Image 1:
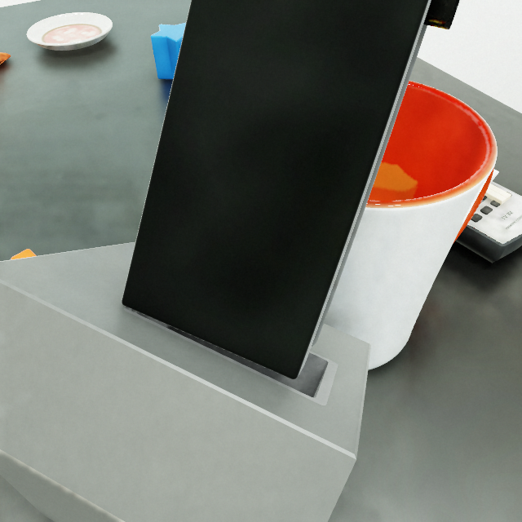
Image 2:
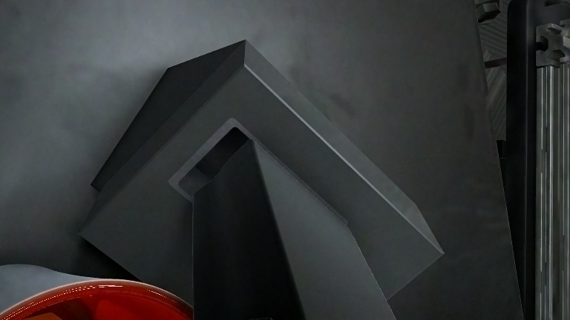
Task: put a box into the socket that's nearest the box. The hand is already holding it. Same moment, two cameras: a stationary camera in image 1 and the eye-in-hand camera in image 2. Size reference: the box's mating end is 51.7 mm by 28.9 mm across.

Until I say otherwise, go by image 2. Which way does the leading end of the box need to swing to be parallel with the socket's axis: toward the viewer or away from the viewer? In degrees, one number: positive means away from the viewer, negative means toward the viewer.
-1

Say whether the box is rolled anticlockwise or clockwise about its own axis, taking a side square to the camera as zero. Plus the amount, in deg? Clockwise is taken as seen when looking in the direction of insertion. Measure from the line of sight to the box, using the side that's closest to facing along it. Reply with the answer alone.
anticlockwise, 30°

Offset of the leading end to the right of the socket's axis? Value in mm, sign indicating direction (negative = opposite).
4.5

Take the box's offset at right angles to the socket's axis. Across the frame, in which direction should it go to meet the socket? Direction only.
left

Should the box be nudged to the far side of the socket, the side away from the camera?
No

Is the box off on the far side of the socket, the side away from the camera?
Yes

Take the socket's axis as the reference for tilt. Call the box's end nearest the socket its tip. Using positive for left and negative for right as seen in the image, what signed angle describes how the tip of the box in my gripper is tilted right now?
5°

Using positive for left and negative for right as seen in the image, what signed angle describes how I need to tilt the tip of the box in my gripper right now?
-5°
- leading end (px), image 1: (223, 326)
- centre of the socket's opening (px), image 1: (238, 338)
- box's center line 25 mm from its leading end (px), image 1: (247, 245)
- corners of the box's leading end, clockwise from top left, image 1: (118, 306), (168, 283), (317, 344), (295, 383)
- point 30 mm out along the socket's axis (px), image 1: (275, 242)
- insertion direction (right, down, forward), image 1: [-0.35, 0.92, 0.20]
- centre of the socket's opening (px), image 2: (260, 203)
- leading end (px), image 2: (273, 212)
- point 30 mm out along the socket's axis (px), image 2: (261, 246)
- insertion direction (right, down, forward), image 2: [-0.05, -0.37, 0.93]
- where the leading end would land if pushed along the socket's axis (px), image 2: (273, 209)
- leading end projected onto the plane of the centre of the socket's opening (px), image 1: (220, 332)
